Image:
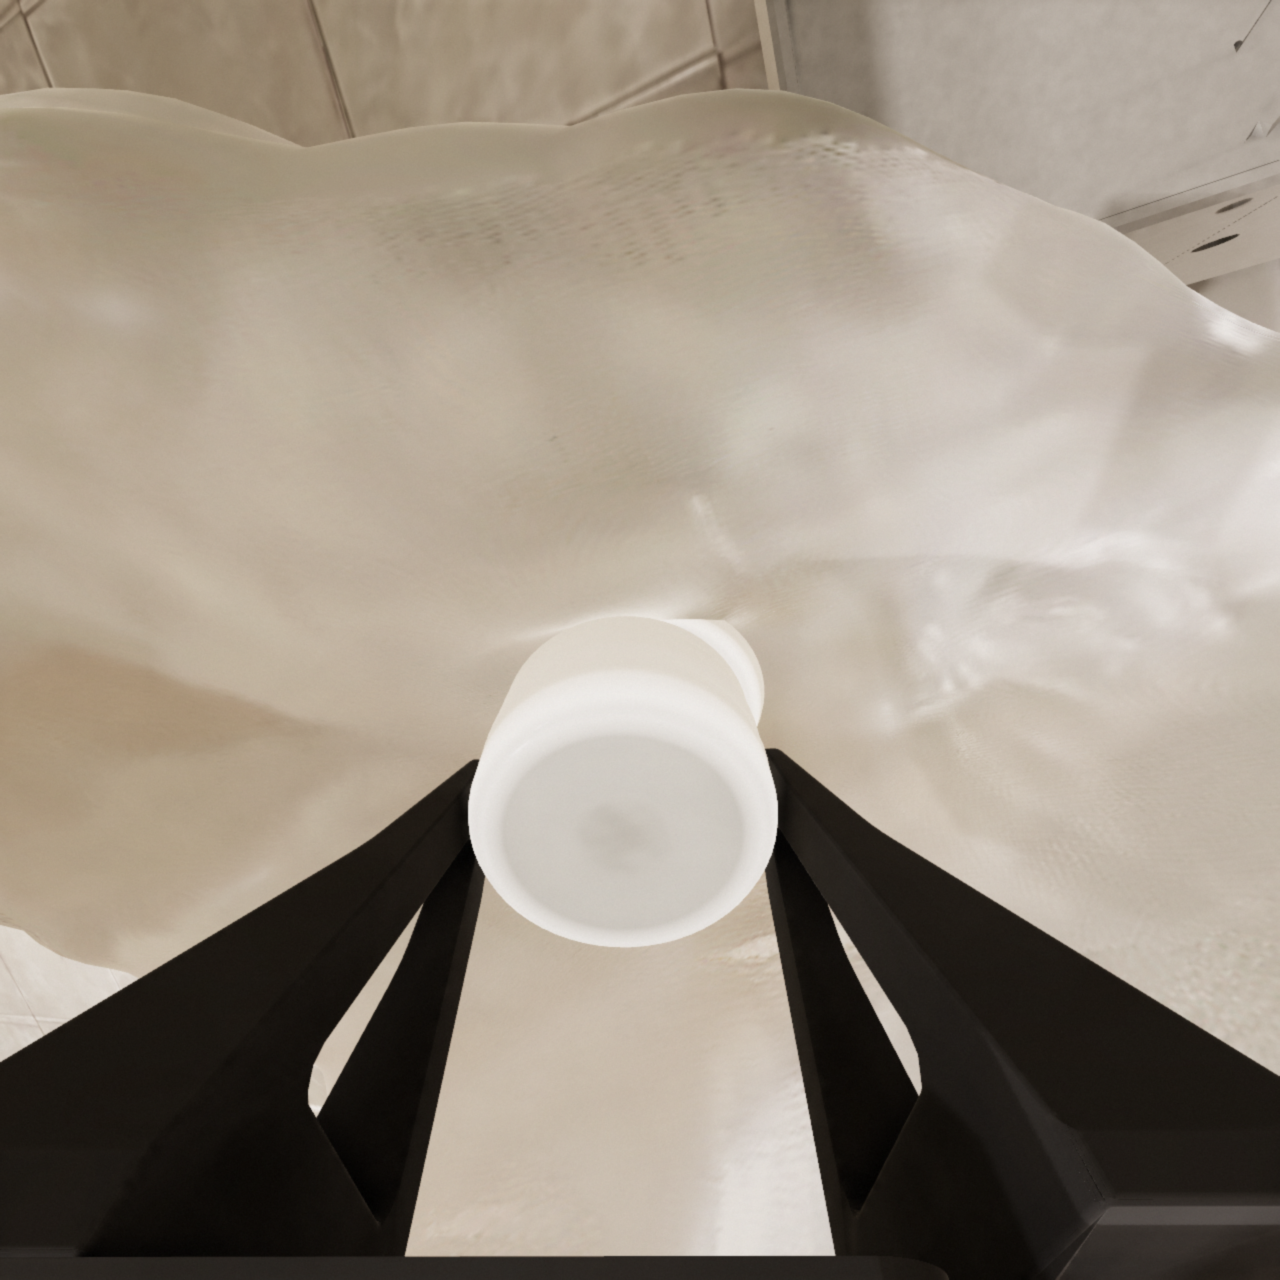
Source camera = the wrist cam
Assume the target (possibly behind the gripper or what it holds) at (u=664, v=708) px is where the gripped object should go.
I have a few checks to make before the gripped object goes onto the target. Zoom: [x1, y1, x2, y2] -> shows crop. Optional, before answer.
[490, 530, 950, 990]
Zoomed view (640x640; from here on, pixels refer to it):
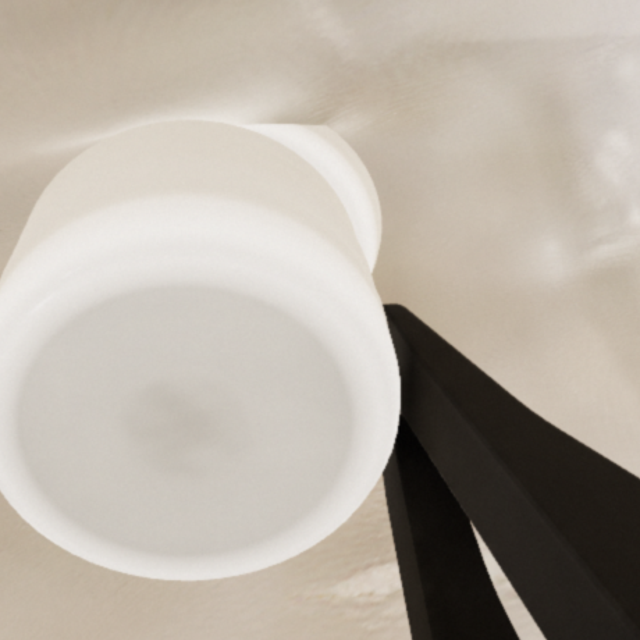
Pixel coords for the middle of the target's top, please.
(242, 248)
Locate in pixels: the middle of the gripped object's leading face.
(190, 280)
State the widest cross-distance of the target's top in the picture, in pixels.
241 px
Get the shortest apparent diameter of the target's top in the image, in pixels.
214 px
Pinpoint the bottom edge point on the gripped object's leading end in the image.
(191, 418)
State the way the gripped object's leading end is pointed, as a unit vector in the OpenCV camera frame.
[0.00, -0.37, 0.93]
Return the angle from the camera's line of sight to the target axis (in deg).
26°
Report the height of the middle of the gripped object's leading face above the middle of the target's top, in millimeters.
39.7 mm
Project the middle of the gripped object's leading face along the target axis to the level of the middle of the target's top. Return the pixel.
(249, 200)
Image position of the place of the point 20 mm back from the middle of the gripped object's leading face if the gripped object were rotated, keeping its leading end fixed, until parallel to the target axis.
(145, 341)
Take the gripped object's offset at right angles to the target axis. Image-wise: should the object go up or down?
Down
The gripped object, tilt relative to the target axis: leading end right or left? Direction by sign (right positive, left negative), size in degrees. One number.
-16
